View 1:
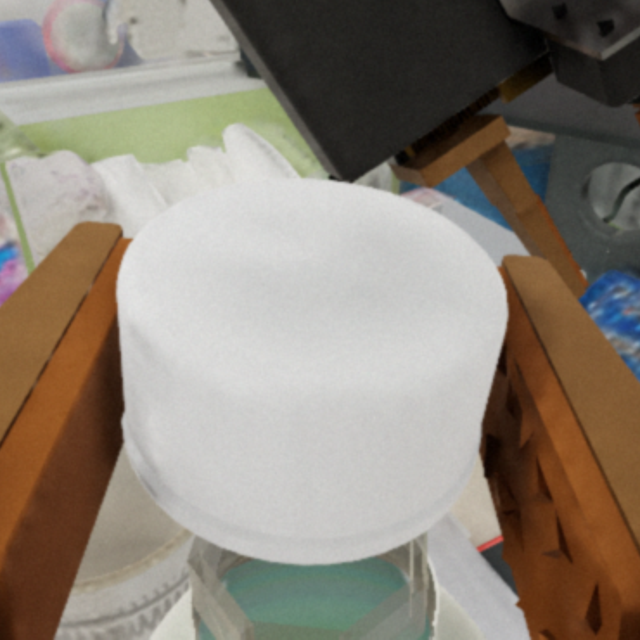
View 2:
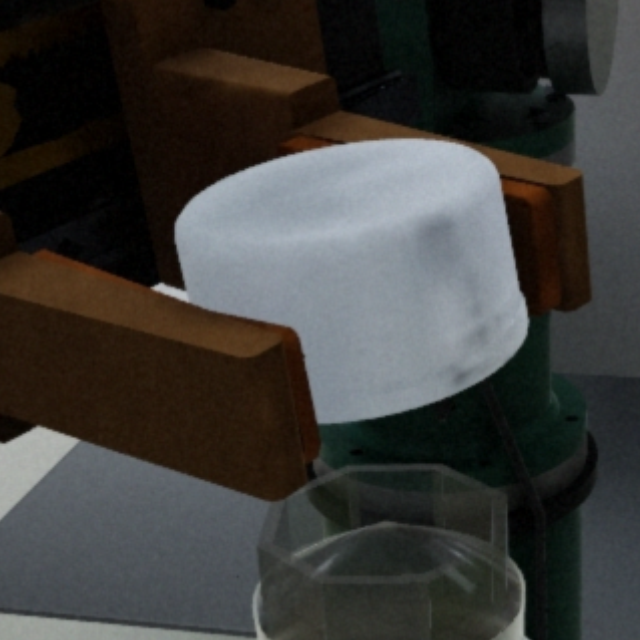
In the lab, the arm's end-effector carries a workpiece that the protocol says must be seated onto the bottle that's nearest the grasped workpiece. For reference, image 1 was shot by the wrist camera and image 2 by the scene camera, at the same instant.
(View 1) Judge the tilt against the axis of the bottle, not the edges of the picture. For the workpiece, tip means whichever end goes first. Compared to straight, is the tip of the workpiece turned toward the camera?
No

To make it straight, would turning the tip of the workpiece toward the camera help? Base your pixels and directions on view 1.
Yes

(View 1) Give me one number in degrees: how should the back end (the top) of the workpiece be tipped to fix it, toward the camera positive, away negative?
-4.9°

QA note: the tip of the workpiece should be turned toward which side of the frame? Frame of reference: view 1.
Right

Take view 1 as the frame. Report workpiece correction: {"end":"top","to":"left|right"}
{"end":"top","to":"left"}

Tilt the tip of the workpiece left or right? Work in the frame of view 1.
Right

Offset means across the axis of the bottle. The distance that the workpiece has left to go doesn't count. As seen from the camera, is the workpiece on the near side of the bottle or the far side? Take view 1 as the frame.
near

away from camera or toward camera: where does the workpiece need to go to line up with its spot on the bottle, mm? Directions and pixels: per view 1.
away from camera, 1.5 mm
